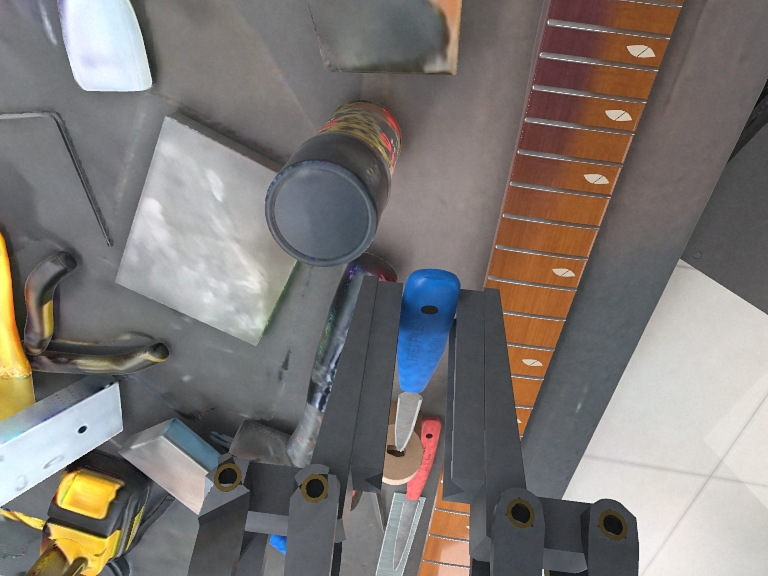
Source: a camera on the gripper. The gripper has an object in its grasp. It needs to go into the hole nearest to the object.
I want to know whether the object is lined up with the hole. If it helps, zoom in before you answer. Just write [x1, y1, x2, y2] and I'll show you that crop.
[360, 390, 460, 490]
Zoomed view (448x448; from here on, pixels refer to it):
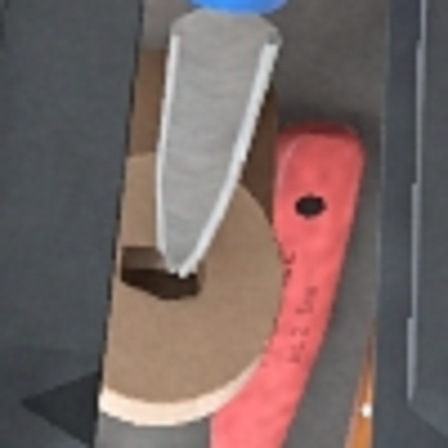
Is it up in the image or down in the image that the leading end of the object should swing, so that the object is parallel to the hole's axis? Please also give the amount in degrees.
Up, 3.1°
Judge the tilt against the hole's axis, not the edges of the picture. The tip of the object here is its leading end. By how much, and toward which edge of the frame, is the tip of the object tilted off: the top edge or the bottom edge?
3.1° toward the bottom edge
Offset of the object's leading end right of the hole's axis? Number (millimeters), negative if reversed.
2
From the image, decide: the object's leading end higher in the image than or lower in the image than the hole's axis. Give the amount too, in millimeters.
0 mm
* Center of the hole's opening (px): (161, 274)
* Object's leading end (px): (178, 270)
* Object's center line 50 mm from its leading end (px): (199, 167)
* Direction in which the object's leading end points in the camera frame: [-0.02, 0.52, 0.85]
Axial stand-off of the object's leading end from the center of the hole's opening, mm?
Unclear from nearly end-on: roughly 0 to 34 mm. A look from the side would settle it.
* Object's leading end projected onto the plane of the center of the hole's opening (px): (177, 276)
